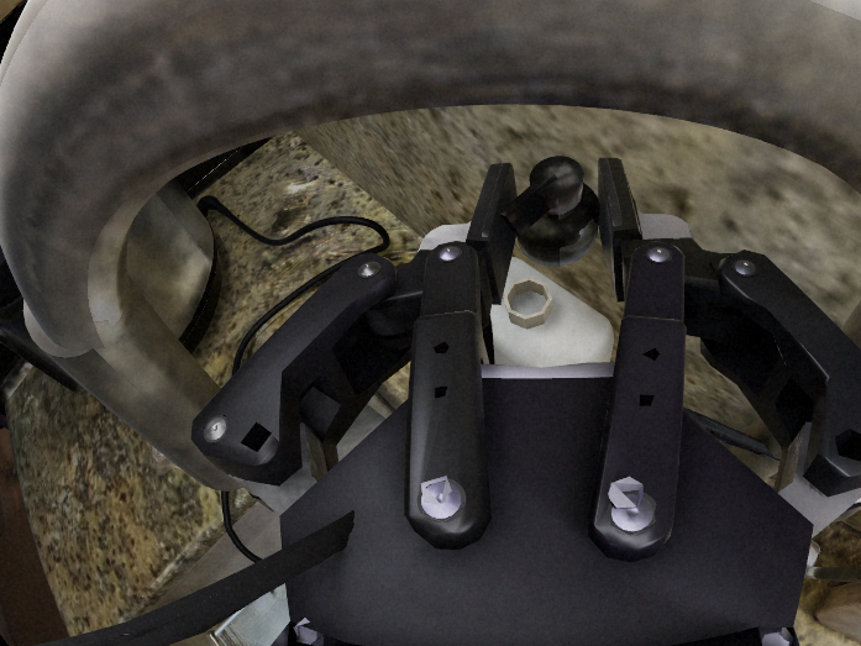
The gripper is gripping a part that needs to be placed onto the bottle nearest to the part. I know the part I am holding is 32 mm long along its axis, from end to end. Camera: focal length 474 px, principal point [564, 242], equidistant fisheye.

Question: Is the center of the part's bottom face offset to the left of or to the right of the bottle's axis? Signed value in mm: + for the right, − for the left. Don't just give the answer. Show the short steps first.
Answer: Bottom at [557, 232], bottle at [527, 297]
Gap along the axis ≈ 49.8 mm
Pushed straight on, it lands at [560, 310]
Its miss has a component of 31.5 px to the right
Scale that way ≈ 2.49 px/mm
Offset = 31.5 / 2.49 = 12.7 mm
Answer: 12.7
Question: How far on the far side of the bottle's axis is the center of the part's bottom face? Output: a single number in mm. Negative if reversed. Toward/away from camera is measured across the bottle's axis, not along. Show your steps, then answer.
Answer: Bottom at [557, 232], bottle at [527, 297]
Gap along the axis ≈ 49.8 mm
Pushed straight on, it lands at [560, 310]
Its miss has a component of 16.1 px nearer to the camera
Scale that way ≈ 2.14 px/mm
Offset = 16.1 / 2.14 = 7.5 mm
Answer: -7.5
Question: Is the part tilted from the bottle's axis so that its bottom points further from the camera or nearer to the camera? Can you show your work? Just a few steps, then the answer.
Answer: If it were straight, the part would be seen about 39° from end-on
It's seen about 29° from end-on
Its tail end leans 39 - 29 = 10° nearer to the camera, so its bottom points further from the camera
Answer: Further
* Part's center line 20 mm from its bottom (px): [556, 197]
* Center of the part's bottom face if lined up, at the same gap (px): [516, 217]
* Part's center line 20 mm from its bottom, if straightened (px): [556, 187]
